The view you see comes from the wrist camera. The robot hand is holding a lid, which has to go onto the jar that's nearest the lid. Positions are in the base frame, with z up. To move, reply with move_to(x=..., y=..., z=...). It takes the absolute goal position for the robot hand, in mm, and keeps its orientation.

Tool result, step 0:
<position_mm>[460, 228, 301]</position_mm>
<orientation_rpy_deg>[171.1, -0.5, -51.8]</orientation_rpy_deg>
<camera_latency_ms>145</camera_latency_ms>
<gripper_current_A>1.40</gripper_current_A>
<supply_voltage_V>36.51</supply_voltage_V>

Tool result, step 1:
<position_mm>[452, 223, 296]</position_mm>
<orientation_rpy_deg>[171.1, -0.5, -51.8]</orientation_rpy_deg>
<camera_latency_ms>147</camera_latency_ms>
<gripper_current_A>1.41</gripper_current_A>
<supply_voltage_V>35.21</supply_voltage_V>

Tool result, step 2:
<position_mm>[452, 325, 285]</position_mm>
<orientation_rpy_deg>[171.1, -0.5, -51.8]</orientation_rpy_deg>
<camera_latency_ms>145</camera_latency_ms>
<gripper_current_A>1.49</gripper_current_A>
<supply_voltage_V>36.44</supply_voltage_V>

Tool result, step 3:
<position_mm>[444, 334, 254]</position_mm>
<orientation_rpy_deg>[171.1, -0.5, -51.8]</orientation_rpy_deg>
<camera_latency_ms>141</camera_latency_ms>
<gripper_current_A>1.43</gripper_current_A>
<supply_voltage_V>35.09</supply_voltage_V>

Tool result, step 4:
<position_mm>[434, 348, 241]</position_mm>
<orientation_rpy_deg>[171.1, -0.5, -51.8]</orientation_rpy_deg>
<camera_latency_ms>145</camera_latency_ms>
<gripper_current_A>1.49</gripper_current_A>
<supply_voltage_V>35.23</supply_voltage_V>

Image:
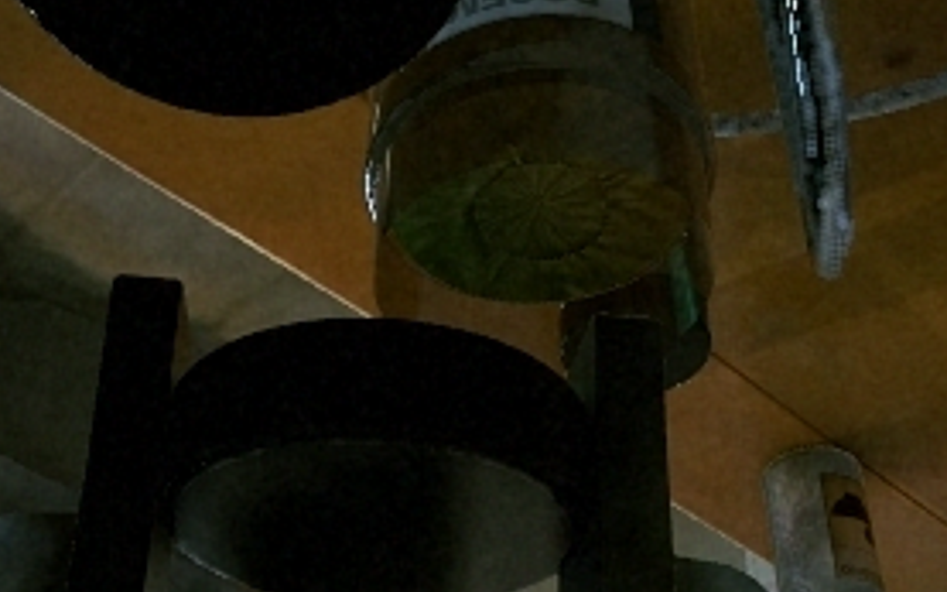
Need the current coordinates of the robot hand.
[434, 348, 241]

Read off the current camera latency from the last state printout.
145 ms

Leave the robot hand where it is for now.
move_to(x=434, y=348, z=241)

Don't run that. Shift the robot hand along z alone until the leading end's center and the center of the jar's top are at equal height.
move_to(x=434, y=348, z=206)
